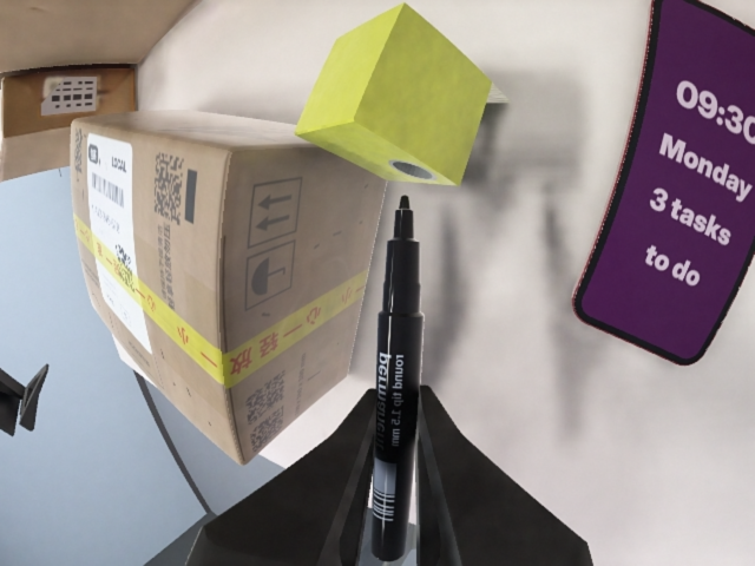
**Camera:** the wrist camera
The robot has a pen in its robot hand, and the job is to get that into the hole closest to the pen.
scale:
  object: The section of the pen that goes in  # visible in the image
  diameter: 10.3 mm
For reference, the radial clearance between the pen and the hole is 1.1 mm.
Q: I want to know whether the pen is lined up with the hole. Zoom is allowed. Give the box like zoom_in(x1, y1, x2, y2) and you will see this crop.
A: zoom_in(320, 130, 500, 310)
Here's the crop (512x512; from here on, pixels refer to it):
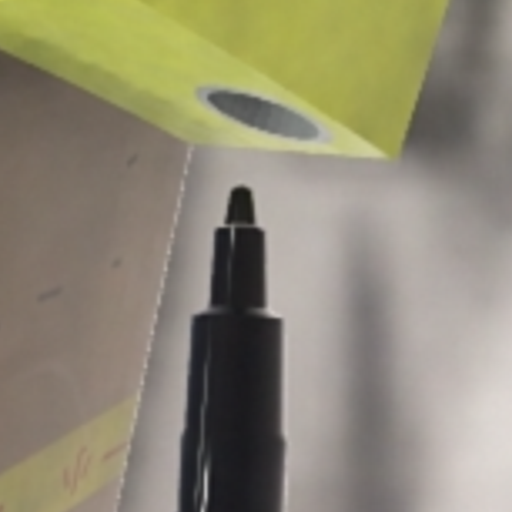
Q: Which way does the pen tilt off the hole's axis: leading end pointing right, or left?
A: Left
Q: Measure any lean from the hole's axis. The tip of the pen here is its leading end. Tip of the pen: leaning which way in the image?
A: Left
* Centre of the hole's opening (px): (263, 116)
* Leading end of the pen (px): (241, 181)
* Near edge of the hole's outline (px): (268, 101)
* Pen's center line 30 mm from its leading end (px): (233, 458)
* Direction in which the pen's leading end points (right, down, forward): [0.03, -1.00, -0.05]
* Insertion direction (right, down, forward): [0.33, -0.94, -0.08]
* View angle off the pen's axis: 78°
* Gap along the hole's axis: 6.7 mm
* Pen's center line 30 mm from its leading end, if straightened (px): (150, 442)
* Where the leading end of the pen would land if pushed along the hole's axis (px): (261, 125)
